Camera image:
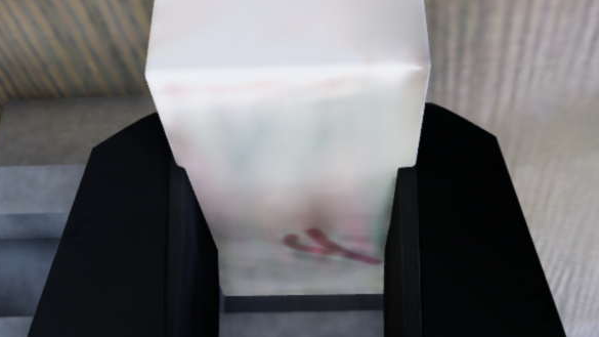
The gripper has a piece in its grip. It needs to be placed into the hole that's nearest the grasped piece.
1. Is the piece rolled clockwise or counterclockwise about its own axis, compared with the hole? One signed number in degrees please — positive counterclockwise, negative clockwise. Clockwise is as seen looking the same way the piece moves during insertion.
0
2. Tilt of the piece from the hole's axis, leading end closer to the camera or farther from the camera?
closer
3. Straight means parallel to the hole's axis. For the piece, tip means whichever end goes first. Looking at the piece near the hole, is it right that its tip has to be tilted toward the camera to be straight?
No
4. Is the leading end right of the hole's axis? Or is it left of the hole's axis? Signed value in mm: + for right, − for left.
-0.1
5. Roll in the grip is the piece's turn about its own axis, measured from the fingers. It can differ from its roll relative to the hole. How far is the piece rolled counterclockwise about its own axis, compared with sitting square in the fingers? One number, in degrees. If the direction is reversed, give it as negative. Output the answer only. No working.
1
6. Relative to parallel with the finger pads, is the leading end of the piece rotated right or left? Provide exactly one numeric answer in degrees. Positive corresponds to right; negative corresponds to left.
0
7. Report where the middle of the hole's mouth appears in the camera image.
[309, 257]
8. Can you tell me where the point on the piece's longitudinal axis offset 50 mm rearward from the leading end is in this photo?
[292, 70]
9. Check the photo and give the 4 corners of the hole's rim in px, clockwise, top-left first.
[216, 208], [401, 204], [408, 309], [213, 313]
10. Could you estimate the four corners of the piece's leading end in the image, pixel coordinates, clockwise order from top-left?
[226, 218], [390, 214], [396, 294], [222, 297]
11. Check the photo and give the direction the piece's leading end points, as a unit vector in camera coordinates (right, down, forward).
[0.06, 0.50, 0.86]
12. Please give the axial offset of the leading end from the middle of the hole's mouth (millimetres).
1.3 mm
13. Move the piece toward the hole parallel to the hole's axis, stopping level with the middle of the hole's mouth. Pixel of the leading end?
[308, 257]
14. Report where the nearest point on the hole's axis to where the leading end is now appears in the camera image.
[309, 255]
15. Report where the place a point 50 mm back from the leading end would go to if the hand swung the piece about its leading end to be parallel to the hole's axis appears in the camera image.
[294, 118]
